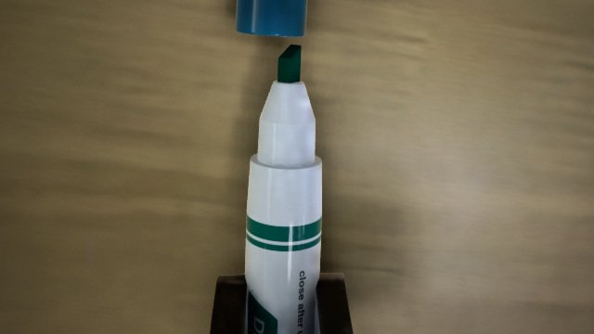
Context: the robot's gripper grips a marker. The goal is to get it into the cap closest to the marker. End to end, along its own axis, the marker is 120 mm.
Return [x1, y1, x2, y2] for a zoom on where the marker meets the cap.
[190, 0, 390, 200]
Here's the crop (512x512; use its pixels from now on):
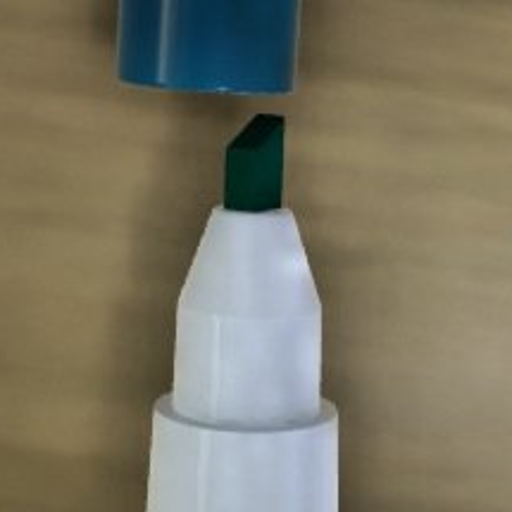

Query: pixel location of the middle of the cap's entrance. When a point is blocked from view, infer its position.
(205, 86)

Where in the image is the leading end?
(261, 115)

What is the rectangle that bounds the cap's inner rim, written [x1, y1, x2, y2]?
[126, 80, 284, 94]

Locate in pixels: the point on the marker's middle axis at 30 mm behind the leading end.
(249, 464)

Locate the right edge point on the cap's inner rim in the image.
(284, 92)

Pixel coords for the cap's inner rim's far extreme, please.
(207, 83)

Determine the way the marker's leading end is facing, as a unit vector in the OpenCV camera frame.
[0.04, -0.96, -0.28]

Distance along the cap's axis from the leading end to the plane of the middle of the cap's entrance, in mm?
1.8 mm

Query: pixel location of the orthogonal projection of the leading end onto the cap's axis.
(204, 109)

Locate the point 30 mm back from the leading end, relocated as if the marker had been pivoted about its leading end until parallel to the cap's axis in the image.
(238, 463)

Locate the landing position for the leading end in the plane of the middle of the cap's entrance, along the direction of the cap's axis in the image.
(263, 92)
